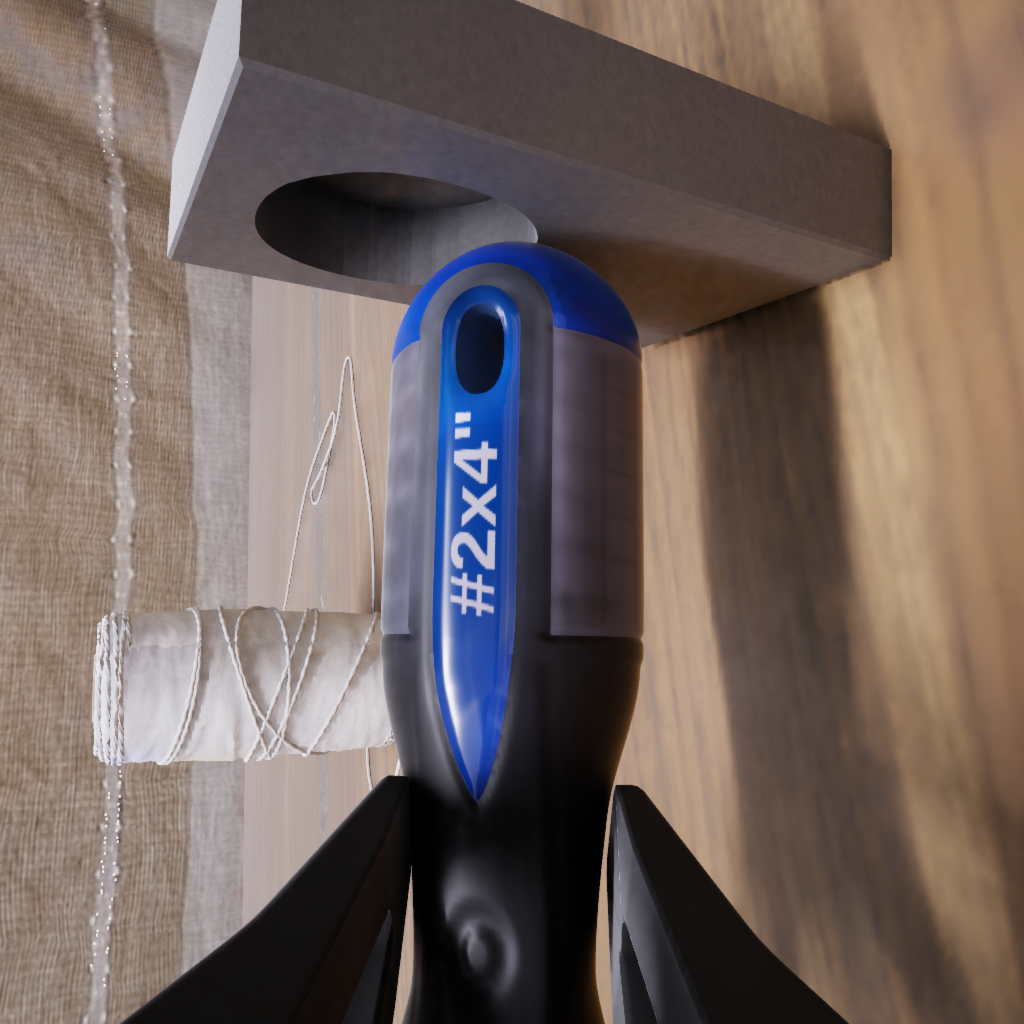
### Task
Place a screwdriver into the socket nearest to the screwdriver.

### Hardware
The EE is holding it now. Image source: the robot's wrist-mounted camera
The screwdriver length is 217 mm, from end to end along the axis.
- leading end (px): (517, 260)
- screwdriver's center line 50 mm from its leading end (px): (510, 619)
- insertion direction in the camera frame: [0.03, -1.00, 0.07]
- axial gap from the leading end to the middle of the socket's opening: 2.1 mm
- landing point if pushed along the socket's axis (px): (518, 246)

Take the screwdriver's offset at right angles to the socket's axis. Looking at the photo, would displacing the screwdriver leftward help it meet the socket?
Yes

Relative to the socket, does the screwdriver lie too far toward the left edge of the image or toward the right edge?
It lies too far toward the right edge.

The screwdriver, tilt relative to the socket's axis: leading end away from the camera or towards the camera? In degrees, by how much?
away, 6 degrees

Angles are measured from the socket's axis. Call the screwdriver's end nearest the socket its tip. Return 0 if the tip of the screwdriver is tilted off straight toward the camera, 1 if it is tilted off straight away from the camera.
1

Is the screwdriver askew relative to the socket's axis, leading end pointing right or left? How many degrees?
0 degrees
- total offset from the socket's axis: 16.8 mm
